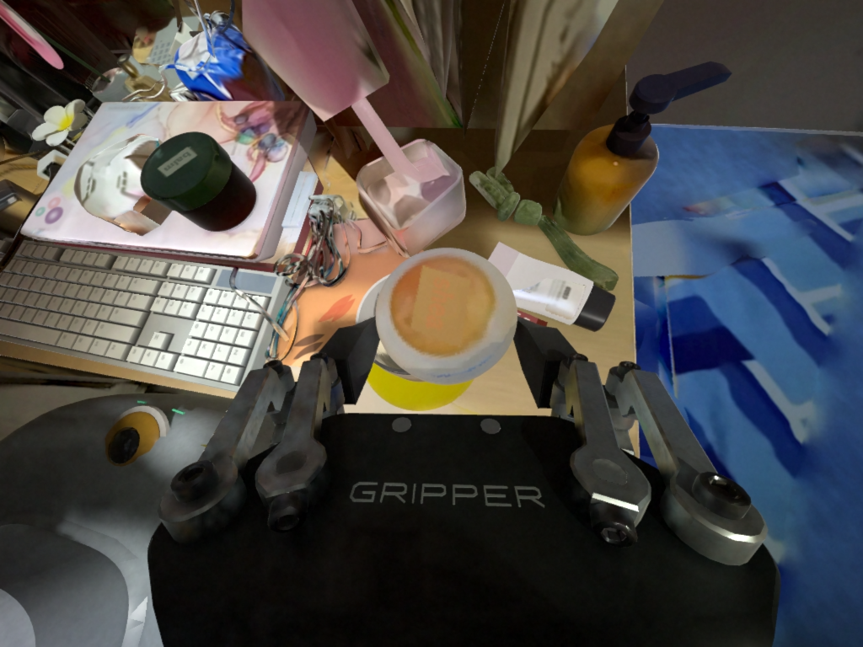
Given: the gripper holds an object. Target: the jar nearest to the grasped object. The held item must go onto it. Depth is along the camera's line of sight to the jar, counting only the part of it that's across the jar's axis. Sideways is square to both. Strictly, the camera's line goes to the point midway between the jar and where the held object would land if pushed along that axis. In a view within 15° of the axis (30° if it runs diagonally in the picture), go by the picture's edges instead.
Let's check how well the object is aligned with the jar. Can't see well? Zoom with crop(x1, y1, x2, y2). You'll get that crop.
crop(270, 200, 580, 510)
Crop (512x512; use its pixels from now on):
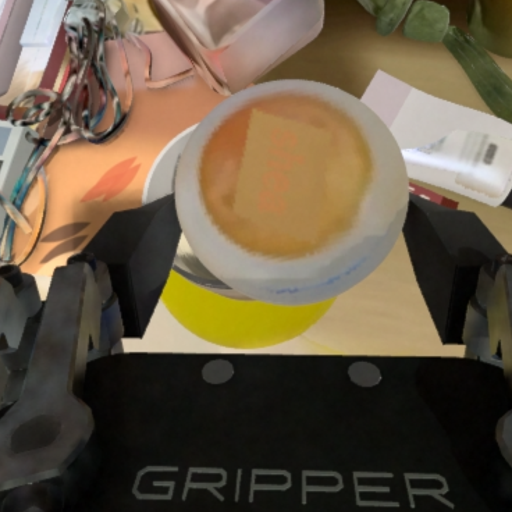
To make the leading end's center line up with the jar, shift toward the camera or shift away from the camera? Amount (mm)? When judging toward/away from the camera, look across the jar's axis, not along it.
13 mm away
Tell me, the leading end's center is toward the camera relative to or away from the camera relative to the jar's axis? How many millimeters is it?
13 mm toward
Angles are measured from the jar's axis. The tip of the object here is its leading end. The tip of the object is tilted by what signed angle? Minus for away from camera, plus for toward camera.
-3°
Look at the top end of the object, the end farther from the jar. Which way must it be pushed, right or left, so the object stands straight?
Left
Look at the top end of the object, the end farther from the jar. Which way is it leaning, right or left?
Right
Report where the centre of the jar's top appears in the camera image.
(227, 195)
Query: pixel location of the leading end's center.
(290, 197)
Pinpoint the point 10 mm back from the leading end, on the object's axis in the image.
(290, 188)
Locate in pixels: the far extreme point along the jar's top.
(193, 124)
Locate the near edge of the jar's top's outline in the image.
(264, 276)
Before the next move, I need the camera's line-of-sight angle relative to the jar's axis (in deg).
21
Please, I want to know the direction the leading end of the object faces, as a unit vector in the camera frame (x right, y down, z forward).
[0.05, 0.27, 0.96]
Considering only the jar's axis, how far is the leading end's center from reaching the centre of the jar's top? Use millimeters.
7 mm
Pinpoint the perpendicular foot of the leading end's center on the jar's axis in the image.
(223, 190)
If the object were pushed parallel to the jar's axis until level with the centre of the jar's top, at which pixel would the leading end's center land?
(291, 203)
